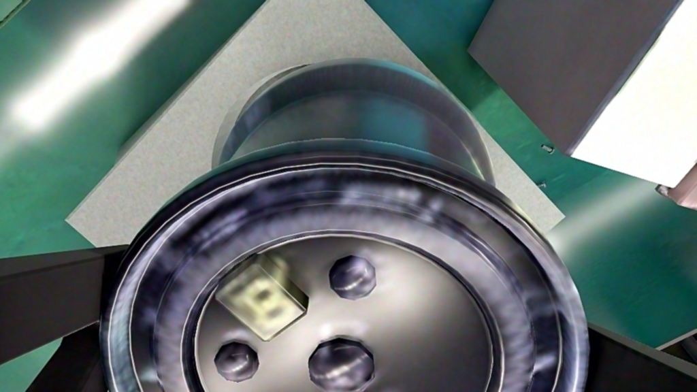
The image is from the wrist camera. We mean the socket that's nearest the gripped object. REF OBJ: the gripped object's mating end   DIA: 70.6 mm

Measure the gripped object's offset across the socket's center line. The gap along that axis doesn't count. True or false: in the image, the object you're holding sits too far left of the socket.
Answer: False
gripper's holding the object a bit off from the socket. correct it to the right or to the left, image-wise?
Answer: to the left
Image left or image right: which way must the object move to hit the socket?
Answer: Image left
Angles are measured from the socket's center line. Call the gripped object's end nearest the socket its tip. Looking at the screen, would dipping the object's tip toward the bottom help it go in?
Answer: Yes
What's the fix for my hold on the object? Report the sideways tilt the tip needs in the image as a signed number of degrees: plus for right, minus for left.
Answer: -2°
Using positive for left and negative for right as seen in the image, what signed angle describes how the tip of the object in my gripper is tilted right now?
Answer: -2°
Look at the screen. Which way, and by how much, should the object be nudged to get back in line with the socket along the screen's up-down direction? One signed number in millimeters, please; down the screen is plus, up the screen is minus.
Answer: +2.7 mm
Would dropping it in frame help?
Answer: Yes
